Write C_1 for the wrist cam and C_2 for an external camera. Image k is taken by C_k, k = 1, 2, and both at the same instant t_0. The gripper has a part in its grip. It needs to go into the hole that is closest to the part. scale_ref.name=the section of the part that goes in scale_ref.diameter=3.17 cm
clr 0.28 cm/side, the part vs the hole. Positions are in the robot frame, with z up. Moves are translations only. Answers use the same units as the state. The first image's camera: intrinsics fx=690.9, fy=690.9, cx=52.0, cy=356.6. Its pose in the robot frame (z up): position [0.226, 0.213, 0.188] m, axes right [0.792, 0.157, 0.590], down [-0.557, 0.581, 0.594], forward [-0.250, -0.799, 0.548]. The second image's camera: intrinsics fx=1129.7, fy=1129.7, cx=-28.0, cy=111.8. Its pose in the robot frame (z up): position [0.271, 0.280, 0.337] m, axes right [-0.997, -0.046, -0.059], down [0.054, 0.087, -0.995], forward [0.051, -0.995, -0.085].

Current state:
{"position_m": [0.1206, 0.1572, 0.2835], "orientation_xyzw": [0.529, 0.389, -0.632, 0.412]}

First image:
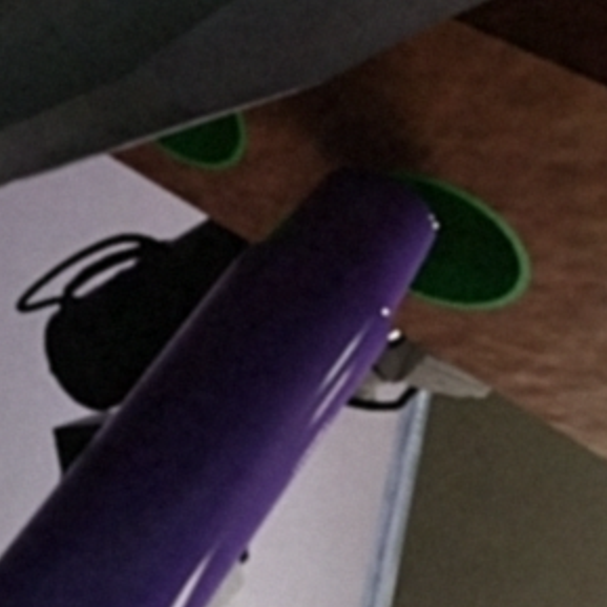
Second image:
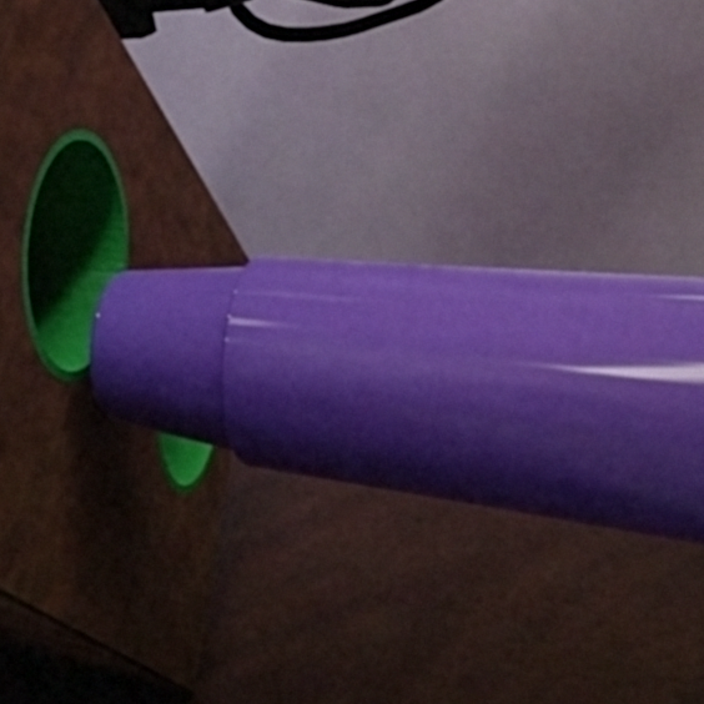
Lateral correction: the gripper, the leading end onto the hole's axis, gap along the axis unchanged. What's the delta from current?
[0.0008, 0.0016, 0.0151]
